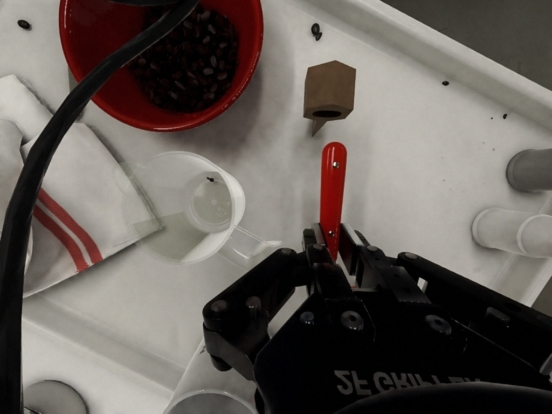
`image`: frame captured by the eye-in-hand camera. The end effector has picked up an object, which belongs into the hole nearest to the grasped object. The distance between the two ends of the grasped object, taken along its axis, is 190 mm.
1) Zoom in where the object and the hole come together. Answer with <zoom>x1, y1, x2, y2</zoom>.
<zoom>260, 50, 430, 220</zoom>
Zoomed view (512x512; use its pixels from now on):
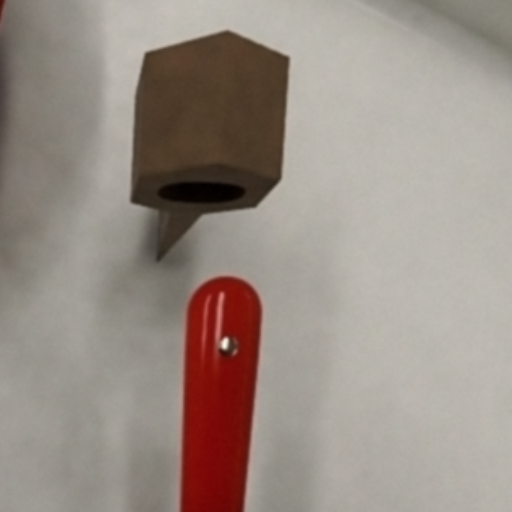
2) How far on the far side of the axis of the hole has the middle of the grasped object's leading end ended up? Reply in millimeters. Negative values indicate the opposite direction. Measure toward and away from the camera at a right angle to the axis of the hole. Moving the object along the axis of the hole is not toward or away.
-5
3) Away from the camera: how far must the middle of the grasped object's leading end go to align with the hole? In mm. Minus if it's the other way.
+5
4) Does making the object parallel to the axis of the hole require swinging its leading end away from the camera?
Yes
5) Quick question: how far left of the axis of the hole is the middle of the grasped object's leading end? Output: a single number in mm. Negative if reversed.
-7
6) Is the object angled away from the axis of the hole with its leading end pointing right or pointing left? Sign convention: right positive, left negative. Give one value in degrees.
0
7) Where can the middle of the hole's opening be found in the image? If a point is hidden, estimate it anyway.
(201, 193)
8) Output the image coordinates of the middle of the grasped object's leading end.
(226, 276)
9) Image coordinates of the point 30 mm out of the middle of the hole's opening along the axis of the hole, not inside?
(194, 318)
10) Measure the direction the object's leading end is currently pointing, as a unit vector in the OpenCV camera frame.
[0.03, -0.99, -0.14]
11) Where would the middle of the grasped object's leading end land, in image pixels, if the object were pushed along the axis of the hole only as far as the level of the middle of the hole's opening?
(231, 184)
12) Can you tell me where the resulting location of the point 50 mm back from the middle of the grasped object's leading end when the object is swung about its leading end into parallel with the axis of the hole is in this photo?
(213, 487)
